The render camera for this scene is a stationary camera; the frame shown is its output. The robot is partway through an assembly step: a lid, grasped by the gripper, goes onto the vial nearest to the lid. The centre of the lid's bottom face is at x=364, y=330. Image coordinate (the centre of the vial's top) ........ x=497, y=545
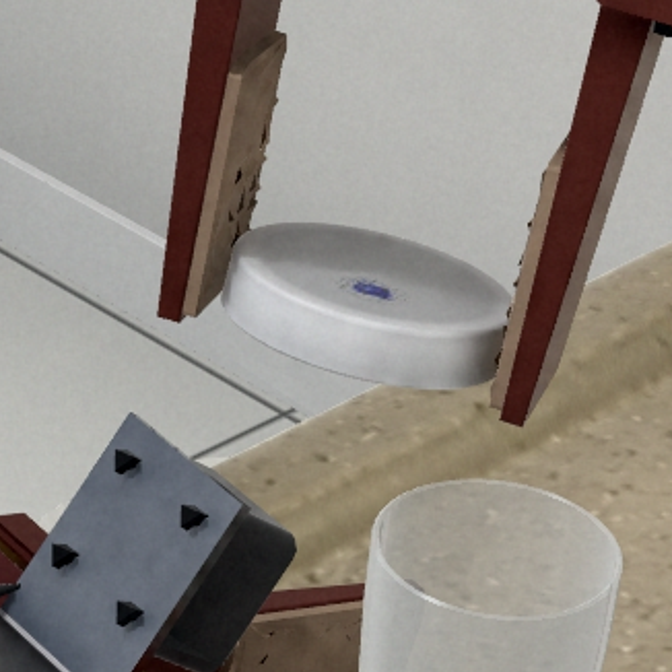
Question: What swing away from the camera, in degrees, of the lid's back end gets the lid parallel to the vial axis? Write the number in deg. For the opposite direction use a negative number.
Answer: -11

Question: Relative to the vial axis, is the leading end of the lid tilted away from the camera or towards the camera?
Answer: towards

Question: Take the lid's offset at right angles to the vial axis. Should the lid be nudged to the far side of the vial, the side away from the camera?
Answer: Yes

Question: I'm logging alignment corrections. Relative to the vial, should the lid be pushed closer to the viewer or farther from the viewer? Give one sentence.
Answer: It should be pushed farther from the viewer.

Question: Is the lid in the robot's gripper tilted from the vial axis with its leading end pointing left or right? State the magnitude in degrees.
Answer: 7° left

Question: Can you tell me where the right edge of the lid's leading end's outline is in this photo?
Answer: x=506, y=364

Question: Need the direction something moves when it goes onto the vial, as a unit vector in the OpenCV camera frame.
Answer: [-0.12, 0.84, 0.53]

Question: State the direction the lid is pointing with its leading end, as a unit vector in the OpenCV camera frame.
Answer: [-0.24, 0.91, 0.35]

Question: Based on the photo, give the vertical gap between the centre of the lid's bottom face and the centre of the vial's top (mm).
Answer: 37.7

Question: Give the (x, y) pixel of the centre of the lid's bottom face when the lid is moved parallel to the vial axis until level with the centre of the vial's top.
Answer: x=340, y=539
